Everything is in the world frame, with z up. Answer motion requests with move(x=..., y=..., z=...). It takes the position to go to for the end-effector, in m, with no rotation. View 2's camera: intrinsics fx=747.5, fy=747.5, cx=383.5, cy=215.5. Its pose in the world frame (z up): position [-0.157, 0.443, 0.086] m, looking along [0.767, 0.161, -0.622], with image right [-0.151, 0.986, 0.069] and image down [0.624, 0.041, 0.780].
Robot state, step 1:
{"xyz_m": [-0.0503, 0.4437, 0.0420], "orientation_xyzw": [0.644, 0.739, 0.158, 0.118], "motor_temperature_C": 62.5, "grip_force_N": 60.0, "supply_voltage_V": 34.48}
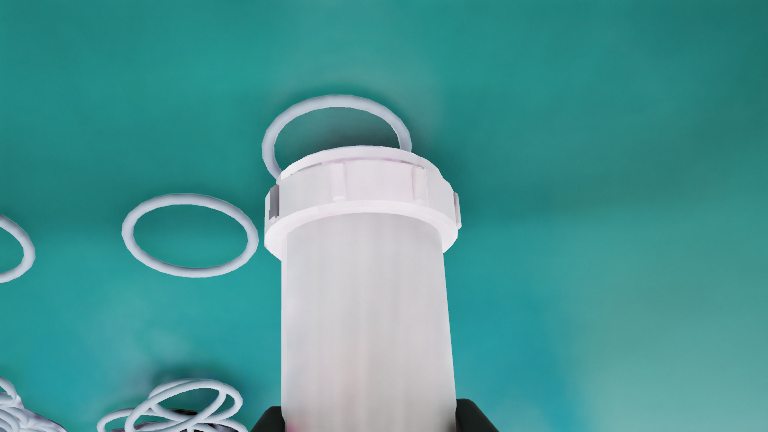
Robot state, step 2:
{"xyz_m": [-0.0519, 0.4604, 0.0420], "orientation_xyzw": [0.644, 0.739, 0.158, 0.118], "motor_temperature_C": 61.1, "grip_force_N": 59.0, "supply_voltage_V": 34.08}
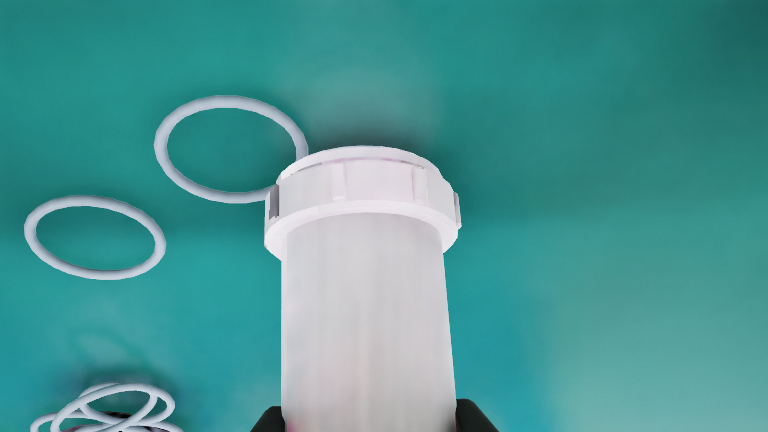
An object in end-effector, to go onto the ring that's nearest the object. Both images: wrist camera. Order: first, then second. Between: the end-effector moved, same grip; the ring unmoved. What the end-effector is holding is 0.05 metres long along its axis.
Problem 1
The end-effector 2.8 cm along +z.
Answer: move(x=-0.0519, y=0.4604, z=0.0700)
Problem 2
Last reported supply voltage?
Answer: 34.08 V
